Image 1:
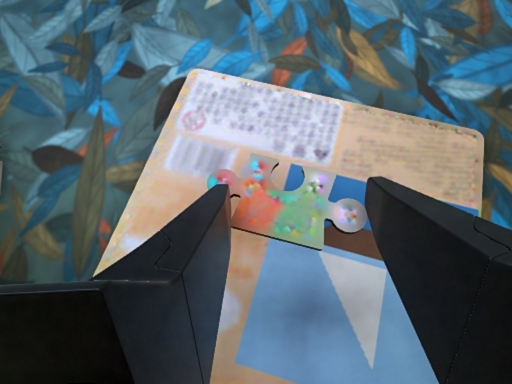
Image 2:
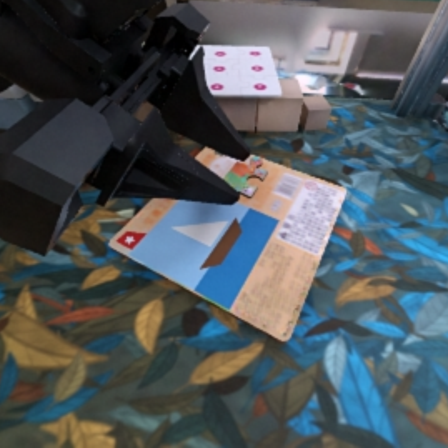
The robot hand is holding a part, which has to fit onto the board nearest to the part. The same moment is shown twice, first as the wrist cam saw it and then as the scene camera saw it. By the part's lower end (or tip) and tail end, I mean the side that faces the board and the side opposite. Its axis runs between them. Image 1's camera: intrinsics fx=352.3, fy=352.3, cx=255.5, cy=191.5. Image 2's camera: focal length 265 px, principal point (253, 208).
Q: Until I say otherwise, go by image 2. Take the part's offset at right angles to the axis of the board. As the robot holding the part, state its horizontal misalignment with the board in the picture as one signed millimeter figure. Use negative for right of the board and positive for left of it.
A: -2.7 mm
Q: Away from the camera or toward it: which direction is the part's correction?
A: Toward the camera.
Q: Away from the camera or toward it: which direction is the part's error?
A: Away from the camera.
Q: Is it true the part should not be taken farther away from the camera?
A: Yes
